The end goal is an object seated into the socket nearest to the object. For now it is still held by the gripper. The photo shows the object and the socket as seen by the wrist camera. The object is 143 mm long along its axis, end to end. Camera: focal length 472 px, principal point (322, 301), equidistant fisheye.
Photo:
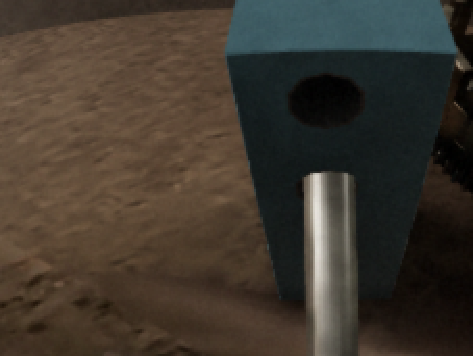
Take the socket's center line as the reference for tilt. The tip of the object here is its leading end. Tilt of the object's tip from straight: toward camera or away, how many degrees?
Toward, 22°
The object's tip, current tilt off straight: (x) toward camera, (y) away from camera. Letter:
x
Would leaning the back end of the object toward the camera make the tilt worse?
No
